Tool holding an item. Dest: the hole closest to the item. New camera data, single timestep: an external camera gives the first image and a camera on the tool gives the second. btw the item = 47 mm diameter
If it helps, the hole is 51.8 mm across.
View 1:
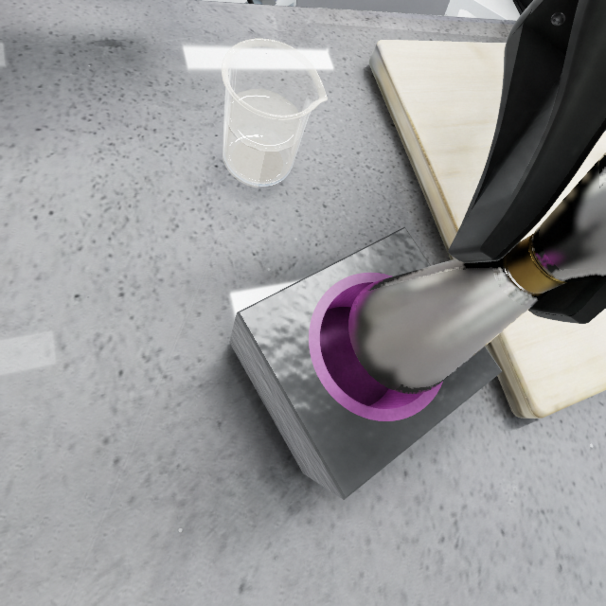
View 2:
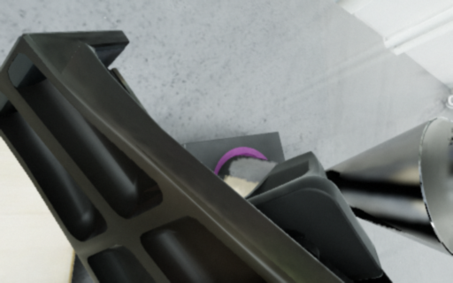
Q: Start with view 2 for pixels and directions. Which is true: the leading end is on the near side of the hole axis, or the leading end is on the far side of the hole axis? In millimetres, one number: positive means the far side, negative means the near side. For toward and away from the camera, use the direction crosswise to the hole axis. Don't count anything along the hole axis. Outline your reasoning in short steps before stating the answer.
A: View 2: leading end at (245, 188), hole at (248, 188)
View 1: leading end at (402, 333), hole at (381, 342)
Let g be the gap along the axis, d the offset away from view 2's camera, and s the offset downward in view 2
s ≈ -0.2 mm
In view 2 it looks -2.0 mm out along the axis: 0.62 g + 0.78 d = -2.0
In view 1 it looks 9.2 mm out along the axis: 0.47 g - 0.88 d - 0.01 s = 9.2
Solving: g = 5.9 mm, d = -7.3 mm
So: -7.3
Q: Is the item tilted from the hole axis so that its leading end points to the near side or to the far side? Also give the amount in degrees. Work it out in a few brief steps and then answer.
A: Leading end at (245, 188)
50 mm back along its center line: (299, 187)
If it were straight, that would be at (304, 182)
The difference has a component of 5.2 px to the near side
At about 1.3 px/mm, that's 5.2 / 1.3 = 4.0 mm
Its rear end leans asin(4.0 / 50) = 5° that way, so its leading end points to the far side
So: 5° to the far side
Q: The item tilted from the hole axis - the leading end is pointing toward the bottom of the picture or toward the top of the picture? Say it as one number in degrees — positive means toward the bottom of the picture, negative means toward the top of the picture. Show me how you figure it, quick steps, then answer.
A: Leading end at (245, 188)
50 mm back along its center line: (299, 187)
If it were straight, that would be at (304, 182)
The difference has a component of 4.3 px toward the bottom of the picture
At about 1.99 px/mm, that's 4.3 / 1.99 = 2.2 mm
Its rear end leans asin(2.2 / 50) = 3° that way, so its leading end points toward the top of the picture
So: -3
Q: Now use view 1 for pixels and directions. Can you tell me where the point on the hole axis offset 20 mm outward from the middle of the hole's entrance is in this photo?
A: (406, 331)
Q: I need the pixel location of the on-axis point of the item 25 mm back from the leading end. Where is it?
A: (443, 312)
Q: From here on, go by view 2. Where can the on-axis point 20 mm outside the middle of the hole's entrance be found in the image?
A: (267, 186)
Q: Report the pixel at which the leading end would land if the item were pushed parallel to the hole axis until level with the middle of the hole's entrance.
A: (240, 189)
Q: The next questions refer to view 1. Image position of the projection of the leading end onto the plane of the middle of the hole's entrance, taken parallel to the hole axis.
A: (395, 336)
